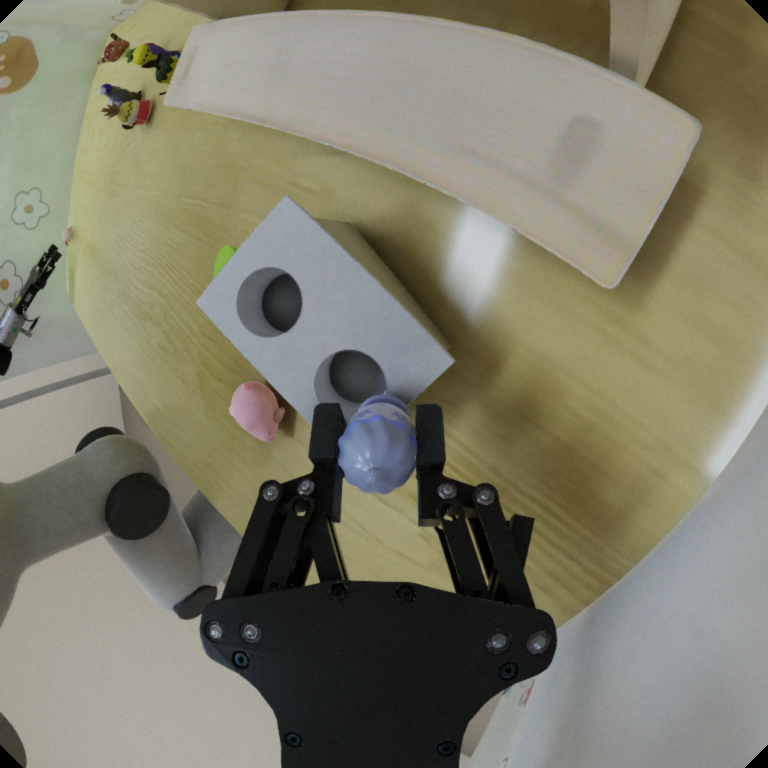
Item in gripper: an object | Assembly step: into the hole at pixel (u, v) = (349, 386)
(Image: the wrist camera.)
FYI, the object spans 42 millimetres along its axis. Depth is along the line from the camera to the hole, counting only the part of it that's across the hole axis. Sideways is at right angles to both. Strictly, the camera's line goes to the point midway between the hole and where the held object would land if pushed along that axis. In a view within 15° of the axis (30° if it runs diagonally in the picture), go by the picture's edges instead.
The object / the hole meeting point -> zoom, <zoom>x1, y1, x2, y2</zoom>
<zoom>260, 300, 500, 540</zoom>
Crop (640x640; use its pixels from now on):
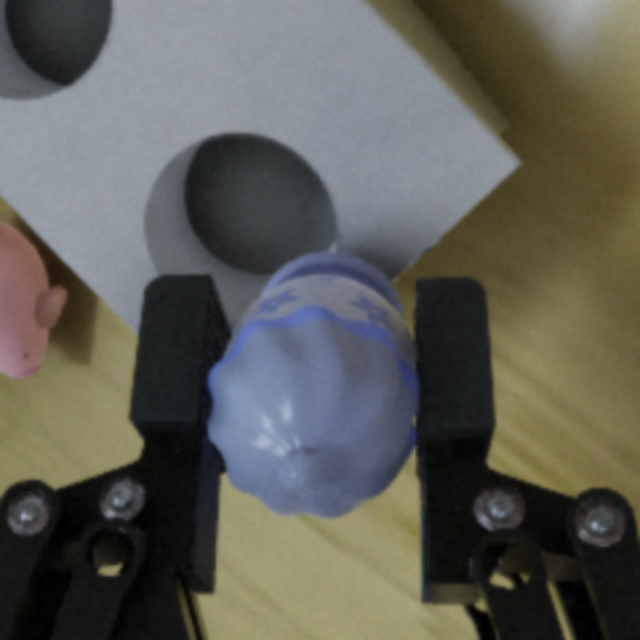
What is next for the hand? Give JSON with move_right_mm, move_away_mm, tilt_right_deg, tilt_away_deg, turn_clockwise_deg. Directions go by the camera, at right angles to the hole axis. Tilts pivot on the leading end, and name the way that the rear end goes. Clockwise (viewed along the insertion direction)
{"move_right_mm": -16.4, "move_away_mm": -5.3, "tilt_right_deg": -2, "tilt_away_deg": -3, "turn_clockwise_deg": 0}
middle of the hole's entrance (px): (239, 229)
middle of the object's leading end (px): (330, 321)
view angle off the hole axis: 16 deg
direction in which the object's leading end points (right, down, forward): [0.07, -0.27, 0.96]
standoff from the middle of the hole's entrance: 2.9 mm
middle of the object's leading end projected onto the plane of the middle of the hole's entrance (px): (331, 314)
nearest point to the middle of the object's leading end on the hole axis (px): (235, 234)
